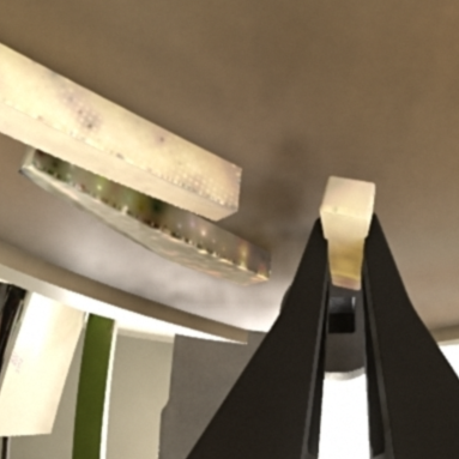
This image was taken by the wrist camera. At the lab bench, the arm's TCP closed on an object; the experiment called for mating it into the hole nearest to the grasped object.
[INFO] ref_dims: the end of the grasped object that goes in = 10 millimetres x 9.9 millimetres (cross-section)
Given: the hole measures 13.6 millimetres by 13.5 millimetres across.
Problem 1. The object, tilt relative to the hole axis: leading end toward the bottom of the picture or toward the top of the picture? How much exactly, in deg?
3° down
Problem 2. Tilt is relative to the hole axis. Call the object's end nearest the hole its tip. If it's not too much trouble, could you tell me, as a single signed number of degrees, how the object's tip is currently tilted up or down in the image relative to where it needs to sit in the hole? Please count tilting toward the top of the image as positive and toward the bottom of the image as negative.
-3°
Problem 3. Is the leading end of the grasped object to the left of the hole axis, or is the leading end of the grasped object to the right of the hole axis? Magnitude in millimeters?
4.3 mm right
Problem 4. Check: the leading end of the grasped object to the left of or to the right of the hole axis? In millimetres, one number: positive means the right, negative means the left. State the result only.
4.3
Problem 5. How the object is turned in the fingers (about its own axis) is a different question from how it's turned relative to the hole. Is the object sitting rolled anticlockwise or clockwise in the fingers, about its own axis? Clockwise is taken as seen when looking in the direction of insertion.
clockwise
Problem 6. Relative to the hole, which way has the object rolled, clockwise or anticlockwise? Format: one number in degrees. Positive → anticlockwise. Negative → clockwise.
-12
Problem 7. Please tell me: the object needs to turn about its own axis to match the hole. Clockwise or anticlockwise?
anticlockwise
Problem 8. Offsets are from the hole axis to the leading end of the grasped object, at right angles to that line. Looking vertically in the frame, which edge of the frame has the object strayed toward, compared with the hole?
The top edge
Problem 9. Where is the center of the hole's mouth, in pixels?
x=337, y=315
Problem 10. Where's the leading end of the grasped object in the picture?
x=349, y=275
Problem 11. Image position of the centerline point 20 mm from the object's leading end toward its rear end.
x=349, y=248
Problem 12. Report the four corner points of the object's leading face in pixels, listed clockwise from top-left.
x=339, y=258, x=366, y=263, x=360, y=291, x=332, y=286
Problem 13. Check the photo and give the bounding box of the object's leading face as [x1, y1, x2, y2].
[332, 258, 366, 291]
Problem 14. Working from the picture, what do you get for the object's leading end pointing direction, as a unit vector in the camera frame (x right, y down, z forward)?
[0.03, 0.55, 0.84]
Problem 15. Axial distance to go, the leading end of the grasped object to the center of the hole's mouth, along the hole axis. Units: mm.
Hard to tell when looking along the axis: roughly 19 to 36 mm. A look from the side would help.
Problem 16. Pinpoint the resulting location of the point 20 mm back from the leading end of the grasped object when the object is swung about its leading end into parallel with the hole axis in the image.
x=350, y=251
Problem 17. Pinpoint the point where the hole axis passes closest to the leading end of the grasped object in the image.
x=336, y=299
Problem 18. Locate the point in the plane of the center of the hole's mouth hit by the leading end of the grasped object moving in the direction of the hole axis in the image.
x=349, y=293
